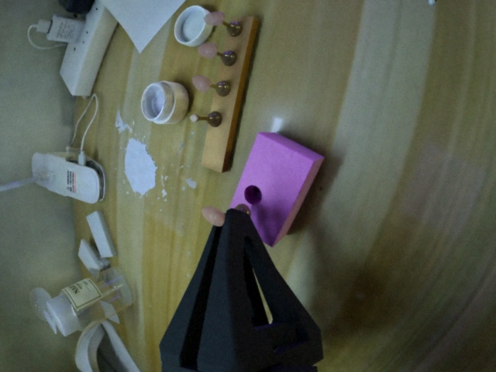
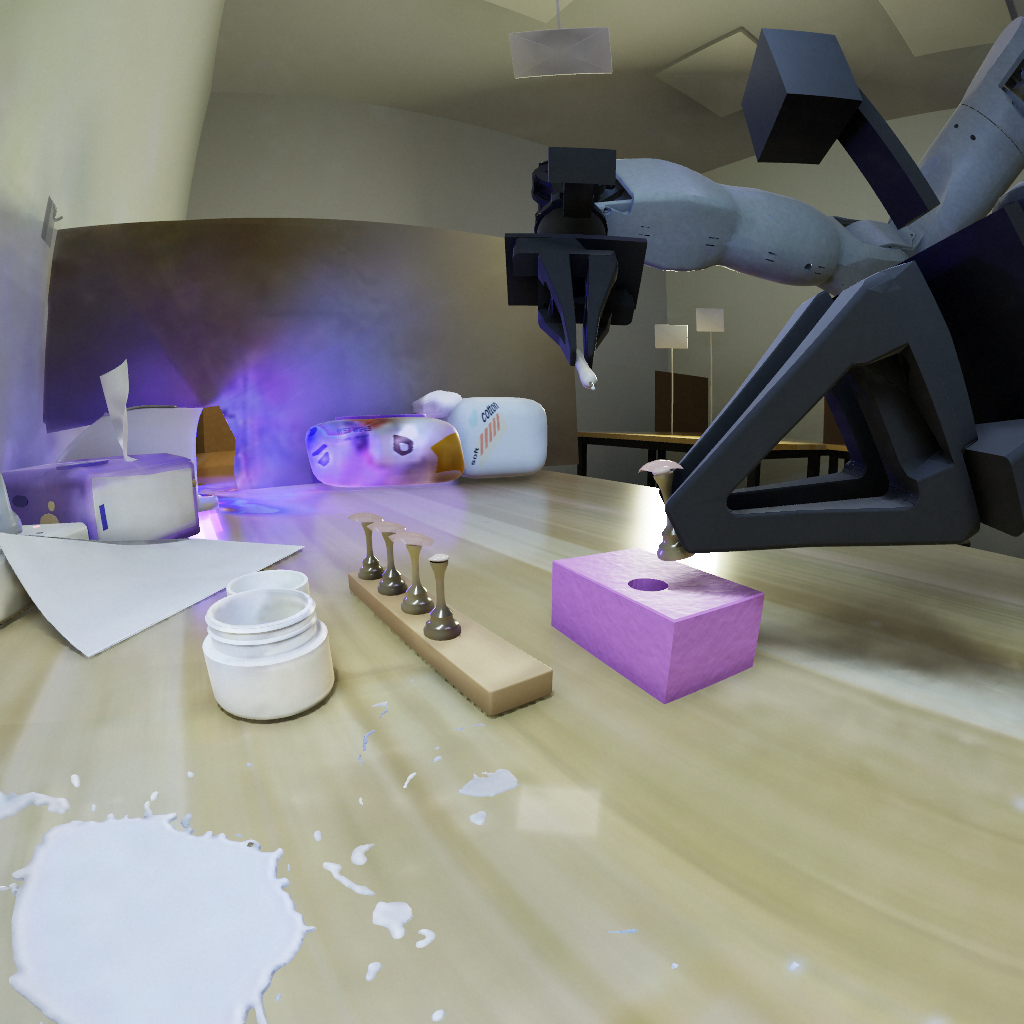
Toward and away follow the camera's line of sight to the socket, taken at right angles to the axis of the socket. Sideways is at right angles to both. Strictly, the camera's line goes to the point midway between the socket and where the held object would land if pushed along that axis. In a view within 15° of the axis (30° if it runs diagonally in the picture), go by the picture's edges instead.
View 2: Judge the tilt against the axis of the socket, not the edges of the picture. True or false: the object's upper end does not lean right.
true
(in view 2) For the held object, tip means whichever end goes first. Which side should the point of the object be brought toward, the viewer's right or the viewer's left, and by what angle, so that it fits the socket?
The viewer's left, 13.1°
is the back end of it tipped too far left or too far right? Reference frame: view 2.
left
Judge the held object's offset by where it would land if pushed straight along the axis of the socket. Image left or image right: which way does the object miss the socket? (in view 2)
Image right
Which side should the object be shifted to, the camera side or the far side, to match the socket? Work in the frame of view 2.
The far side, 4 mm.
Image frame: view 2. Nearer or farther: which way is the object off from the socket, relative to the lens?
Nearer
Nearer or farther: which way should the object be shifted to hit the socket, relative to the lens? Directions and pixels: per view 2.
Farther
